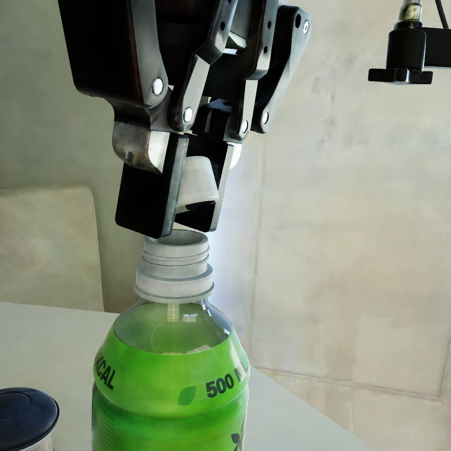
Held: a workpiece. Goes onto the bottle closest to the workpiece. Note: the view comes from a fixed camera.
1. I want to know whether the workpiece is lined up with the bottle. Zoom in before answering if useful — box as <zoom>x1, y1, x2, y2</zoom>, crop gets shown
<zoom>70, 140, 230, 300</zoom>
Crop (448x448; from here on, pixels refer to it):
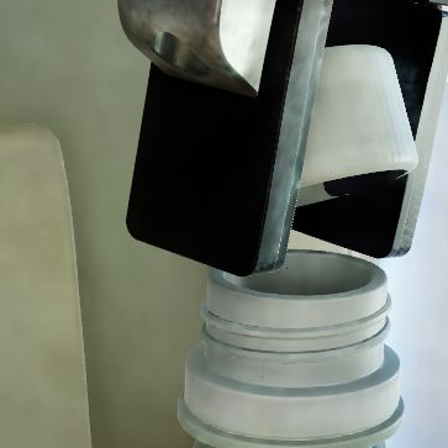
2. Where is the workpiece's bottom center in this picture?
(315, 193)
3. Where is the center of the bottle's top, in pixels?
(298, 272)
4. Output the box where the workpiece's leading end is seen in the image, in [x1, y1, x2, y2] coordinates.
[209, 166, 420, 220]
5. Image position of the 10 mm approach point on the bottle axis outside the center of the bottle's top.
(300, 203)
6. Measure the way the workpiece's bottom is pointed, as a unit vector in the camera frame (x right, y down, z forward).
[0.24, 0.97, -0.04]
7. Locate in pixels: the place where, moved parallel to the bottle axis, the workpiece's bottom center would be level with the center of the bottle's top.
(313, 273)
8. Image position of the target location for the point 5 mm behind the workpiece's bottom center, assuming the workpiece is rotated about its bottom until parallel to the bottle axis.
(316, 158)
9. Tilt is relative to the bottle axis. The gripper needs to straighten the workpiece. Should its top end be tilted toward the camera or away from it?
toward
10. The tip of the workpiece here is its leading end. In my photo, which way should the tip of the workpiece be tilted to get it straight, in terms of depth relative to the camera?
Away from the camera
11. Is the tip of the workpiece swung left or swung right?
It's swung right.
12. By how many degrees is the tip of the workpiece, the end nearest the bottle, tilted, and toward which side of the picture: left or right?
15° to the right
